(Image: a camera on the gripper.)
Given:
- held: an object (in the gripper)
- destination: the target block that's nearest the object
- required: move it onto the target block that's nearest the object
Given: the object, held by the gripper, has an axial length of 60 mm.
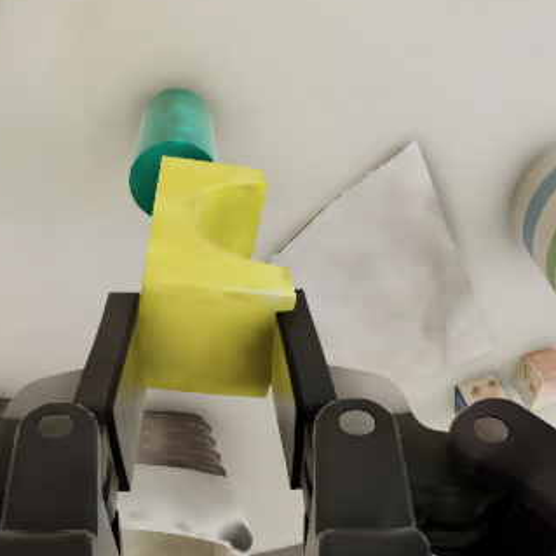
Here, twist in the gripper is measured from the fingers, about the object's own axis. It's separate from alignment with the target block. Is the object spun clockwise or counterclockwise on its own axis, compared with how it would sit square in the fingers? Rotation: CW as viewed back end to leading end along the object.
clockwise
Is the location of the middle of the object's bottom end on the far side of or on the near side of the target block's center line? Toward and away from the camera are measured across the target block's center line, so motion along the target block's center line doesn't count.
far side
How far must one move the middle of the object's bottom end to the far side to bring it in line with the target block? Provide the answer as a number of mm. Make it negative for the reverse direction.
-3.1
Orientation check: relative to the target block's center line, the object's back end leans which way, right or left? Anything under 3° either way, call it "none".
none
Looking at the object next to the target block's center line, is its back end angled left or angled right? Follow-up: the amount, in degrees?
left, 1.1°
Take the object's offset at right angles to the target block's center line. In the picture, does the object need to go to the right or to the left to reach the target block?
It needs to go to the left.
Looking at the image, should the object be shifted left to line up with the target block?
Yes
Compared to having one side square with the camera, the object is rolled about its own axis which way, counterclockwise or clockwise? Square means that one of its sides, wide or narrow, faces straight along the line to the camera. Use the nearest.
clockwise
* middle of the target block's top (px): (174, 183)
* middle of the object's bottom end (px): (205, 206)
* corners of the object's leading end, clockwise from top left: (162, 155), (263, 168), (245, 253), (151, 242)
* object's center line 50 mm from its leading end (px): (208, 314)
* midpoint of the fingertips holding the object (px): (208, 325)
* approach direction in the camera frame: [-0.06, -0.38, 0.92]
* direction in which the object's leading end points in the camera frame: [-0.04, -0.38, 0.92]
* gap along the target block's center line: 9.3 mm
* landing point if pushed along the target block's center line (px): (204, 192)
